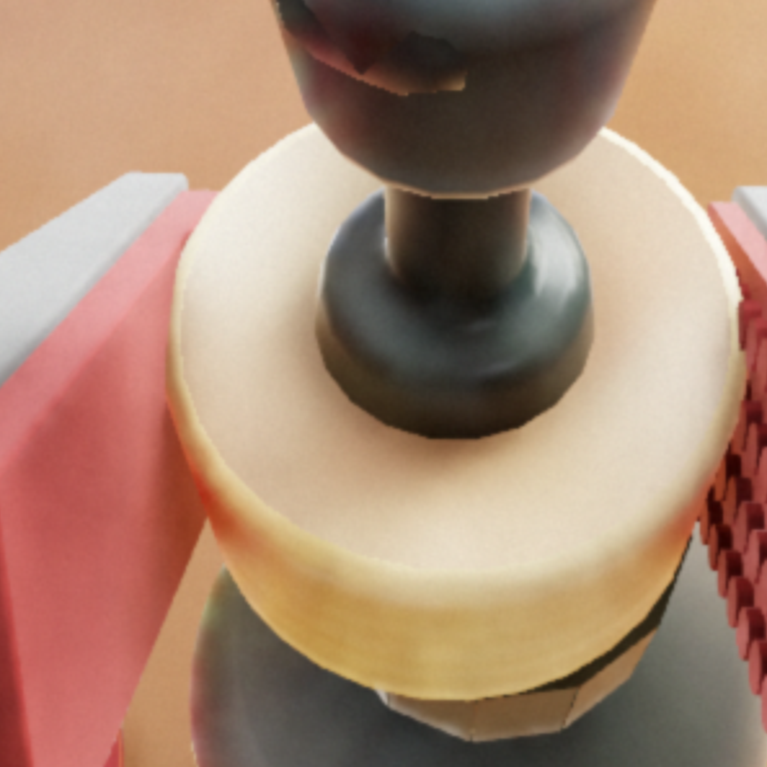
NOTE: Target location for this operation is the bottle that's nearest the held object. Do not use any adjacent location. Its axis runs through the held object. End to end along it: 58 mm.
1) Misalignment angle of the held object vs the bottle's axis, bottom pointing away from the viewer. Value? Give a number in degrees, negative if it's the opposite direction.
-5
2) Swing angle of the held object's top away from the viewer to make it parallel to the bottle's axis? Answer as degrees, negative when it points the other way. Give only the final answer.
-5
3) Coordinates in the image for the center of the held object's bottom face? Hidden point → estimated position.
[451, 474]
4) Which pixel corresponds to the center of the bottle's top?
[499, 512]
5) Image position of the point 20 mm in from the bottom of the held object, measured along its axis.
[454, 334]
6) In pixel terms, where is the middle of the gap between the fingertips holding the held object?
[454, 336]
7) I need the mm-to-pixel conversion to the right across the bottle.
12.1
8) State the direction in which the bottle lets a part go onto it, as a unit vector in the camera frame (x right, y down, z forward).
[0.01, 0.31, 0.95]
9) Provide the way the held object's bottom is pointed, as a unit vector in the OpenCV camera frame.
[0.01, 0.39, 0.92]
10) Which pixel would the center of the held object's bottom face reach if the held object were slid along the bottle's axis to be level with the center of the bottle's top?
[450, 511]
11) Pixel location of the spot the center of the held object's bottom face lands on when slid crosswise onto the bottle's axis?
[503, 475]
